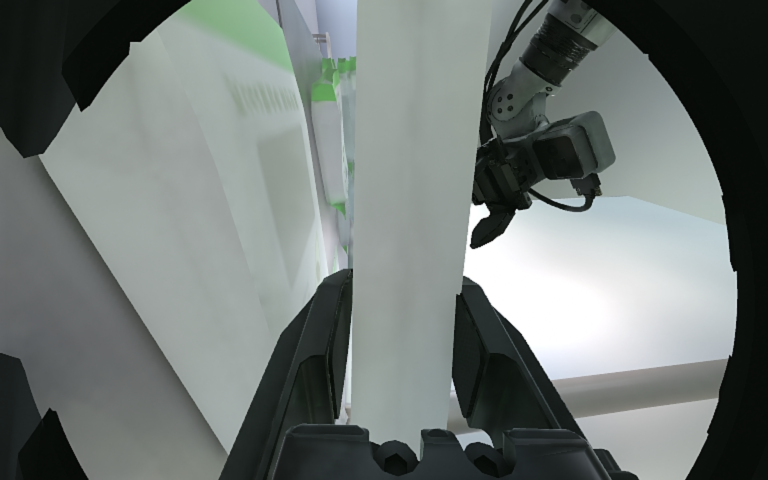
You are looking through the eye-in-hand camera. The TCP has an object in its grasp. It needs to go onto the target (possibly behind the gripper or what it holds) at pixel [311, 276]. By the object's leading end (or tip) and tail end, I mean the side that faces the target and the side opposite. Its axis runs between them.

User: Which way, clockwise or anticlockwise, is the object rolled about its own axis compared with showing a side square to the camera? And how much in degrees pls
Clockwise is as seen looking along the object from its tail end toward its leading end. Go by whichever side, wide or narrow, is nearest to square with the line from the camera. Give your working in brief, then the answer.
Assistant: Across its leading end, its midline runs from (360, 395) to (369, 64)
Square to the camera, that would run from (357, 426) to (370, 89)
So it's rolled about 15° anticlockwise
So: anticlockwise, 15°
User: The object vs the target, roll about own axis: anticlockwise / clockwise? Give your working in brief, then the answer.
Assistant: Across its leading end, its midline runs from (360, 395) to (369, 64)
Matched to the target, that would run from (363, 362) to (365, 42)
So it's rolled about 16° clockwise
So: clockwise
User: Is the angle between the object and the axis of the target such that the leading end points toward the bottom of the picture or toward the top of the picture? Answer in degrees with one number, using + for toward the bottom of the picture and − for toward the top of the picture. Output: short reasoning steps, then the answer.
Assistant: Leading end at (364, 252)
30 mm back along its center line: (418, 254)
If it were straight, that would be at (417, 248)
The difference has a component of 6.0 px toward the bottom of the picture
At about 1.78 px/mm, that's 6.0 / 1.78 = 3.4 mm
Its tail end leans asin(3.4 / 30) = 7° that way, so its leading end points toward the top of the picture
So: -7
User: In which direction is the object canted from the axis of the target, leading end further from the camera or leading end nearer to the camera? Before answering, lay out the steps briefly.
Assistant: If it were straight, the object would be seen about 91° from end-on
It's seen about 87° from end-on
Its tail end leans 91 - 87 = 4° nearer to the camera, so its leading end points further from the camera
So: further
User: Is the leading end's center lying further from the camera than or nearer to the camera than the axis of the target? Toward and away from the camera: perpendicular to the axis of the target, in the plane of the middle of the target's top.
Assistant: nearer
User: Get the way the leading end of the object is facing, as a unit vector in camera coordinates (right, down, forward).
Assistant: [-1.00, -0.04, -0.02]
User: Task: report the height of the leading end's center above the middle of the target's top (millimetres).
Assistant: 31.8 mm
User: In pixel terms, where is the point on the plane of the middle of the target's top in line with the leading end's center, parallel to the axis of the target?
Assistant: (305, 256)
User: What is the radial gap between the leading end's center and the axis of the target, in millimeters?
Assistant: 18.4 mm
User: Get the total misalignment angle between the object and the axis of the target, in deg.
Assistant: 7°
